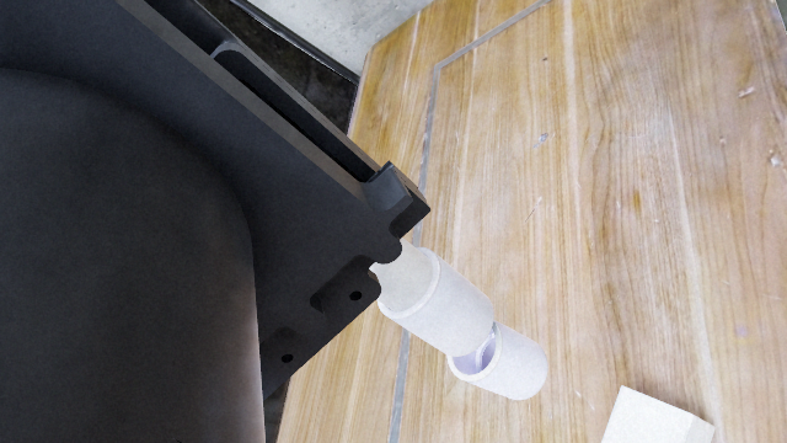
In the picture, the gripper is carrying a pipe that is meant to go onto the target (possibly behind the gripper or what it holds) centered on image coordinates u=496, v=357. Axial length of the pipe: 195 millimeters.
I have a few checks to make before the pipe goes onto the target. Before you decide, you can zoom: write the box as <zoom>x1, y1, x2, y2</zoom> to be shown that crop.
<zoom>370, 153, 660, 443</zoom>
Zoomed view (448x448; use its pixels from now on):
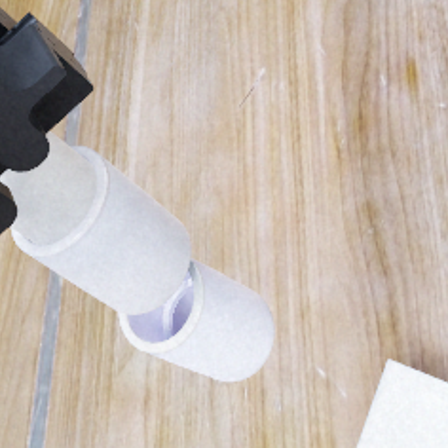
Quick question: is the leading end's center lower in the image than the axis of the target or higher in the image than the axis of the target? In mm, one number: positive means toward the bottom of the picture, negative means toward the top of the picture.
-8.6
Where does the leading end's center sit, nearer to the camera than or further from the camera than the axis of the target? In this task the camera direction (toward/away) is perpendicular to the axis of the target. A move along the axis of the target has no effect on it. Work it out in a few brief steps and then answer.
Leading end at (144, 262), target at (194, 316)
Gap along the axis ≈ 37.8 mm
Pushed straight on, it lands at (214, 296)
Its miss has a component of 11.0 px nearer to the camera
Scale that way ≈ 2.47 px/mm
Offset = 11.0 / 2.47 = 4.5 mm
Final answer: Nearer
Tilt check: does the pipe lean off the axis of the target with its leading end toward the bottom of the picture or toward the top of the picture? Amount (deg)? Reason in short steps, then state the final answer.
Leading end at (144, 262)
50 mm back along its center line: (41, 187)
If it were straight, that would be at (28, 205)
The difference has a component of 22.1 px toward the top of the picture
At about 3.74 px/mm, that's 22.1 / 3.74 = 5.9 mm
Its rear end leans asin(5.9 / 50) = 7° that way, so its leading end points toward the bottom of the picture
Final answer: 7° down
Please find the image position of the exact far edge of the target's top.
(166, 302)
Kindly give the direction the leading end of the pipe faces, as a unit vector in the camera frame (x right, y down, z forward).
[0.64, 0.52, 0.57]
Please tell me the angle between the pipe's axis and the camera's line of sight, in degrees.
42
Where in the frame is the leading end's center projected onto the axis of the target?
(123, 283)
